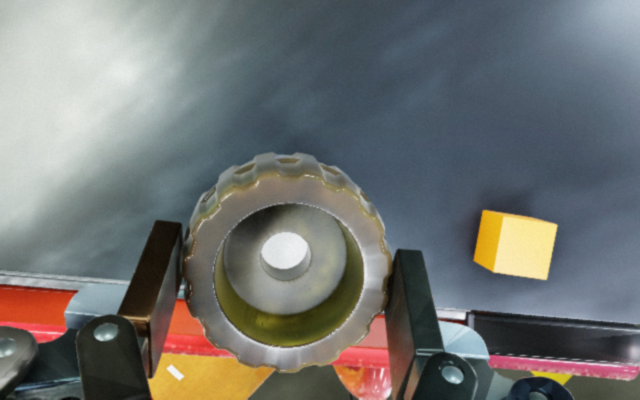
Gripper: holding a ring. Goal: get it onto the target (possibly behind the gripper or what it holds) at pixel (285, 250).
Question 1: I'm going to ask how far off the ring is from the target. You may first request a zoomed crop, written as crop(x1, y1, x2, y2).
crop(120, 110, 410, 400)
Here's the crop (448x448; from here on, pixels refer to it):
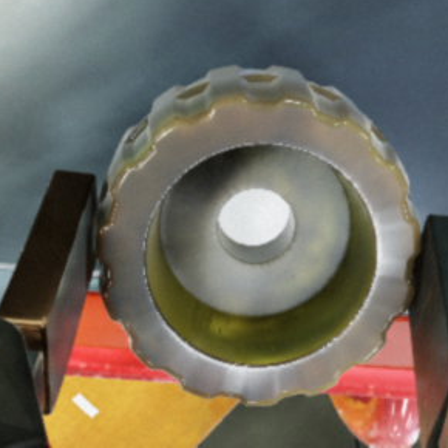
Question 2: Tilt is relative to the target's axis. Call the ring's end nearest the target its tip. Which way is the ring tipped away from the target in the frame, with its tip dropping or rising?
rising
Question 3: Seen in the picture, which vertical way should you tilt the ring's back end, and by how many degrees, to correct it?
Up, 4°
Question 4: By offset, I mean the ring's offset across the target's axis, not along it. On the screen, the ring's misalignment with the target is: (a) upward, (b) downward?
(a) upward
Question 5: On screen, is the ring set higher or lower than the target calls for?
higher
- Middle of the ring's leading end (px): [253, 209]
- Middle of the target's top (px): [255, 217]
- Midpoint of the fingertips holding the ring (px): [266, 217]
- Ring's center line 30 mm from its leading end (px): [261, 254]
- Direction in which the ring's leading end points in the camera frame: [-0.11, -0.19, 0.97]
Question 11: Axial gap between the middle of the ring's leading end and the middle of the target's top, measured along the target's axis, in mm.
Hard to tell from nearly end-on: probably 0 to 11 mm. A look from the side would help.
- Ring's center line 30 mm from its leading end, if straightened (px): [262, 242]
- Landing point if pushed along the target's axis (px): [252, 206]
